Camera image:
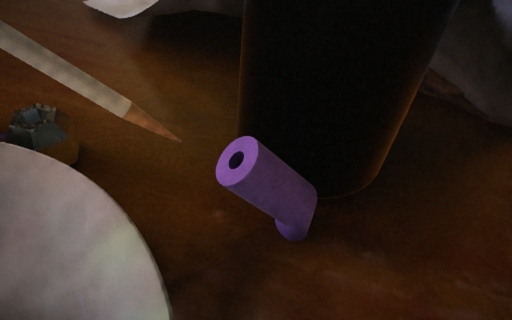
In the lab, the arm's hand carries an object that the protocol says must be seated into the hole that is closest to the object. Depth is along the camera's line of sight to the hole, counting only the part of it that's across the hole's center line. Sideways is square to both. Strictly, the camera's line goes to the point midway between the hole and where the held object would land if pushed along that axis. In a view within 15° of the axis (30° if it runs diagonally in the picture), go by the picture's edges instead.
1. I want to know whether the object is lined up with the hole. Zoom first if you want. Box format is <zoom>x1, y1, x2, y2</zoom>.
<zoom>80, 40, 280, 240</zoom>
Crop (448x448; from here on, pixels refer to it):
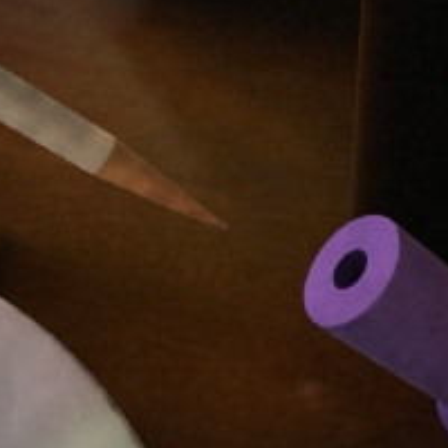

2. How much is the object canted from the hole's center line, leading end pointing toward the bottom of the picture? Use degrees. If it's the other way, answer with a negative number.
-3

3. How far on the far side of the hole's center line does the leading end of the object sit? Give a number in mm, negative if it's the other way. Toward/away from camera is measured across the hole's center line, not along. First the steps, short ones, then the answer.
Leading end at (228, 230), hole at (349, 269)
Gap along the axis ≈ 19.6 mm
Pushed straight in, it lands at (318, 291)
Its miss has a component of 12.8 px to the far side
Scale that way ≈ 3.58 px/mm
Offset = 12.8 / 3.58 = 3.6 mm
Answer: 3.6

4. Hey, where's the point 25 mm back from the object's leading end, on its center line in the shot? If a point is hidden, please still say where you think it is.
(74, 137)

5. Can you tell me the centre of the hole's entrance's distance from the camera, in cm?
12.7 cm

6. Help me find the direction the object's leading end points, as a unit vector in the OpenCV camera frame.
[0.68, 0.45, 0.58]

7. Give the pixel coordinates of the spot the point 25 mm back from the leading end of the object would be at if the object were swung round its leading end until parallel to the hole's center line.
(81, 132)
